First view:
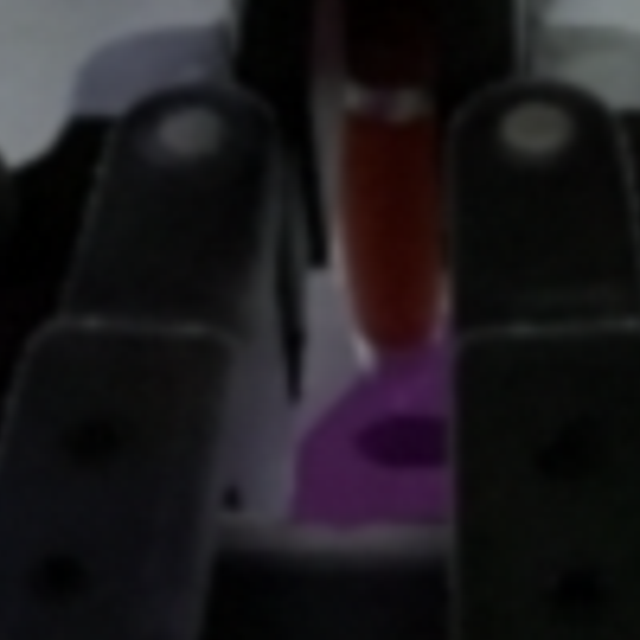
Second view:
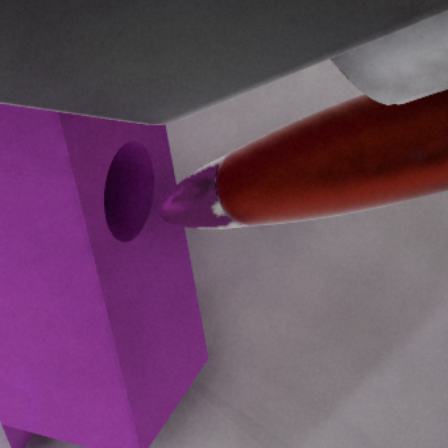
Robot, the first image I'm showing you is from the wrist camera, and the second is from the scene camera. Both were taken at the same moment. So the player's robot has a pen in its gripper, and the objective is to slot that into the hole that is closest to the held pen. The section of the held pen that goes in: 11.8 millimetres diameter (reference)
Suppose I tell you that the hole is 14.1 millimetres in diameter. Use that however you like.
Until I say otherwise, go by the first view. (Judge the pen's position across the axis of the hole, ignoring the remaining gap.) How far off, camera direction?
6.3 mm too far from the camera.

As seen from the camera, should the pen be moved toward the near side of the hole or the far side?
near

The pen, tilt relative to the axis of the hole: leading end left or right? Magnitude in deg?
0°

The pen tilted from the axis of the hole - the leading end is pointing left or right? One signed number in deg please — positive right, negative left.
0

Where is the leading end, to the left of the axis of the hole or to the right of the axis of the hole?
Left

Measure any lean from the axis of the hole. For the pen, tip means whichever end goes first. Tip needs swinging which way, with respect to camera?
Toward the camera.

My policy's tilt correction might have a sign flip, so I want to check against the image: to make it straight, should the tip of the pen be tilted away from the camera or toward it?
The tip should be tilted toward the camera.
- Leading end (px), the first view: [399, 397]
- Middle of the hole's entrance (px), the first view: [415, 441]
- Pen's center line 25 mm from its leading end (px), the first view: [398, 264]
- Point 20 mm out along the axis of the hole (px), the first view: [416, 289]
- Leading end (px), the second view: [167, 210]
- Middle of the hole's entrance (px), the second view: [130, 191]
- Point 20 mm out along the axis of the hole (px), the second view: [265, 207]
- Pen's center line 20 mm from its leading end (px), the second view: [270, 181]
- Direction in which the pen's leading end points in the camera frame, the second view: [-0.55, 0.15, 0.82]
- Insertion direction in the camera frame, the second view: [-0.82, -0.13, 0.56]
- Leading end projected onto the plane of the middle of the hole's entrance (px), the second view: [149, 208]
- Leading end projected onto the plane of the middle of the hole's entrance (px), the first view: [399, 417]
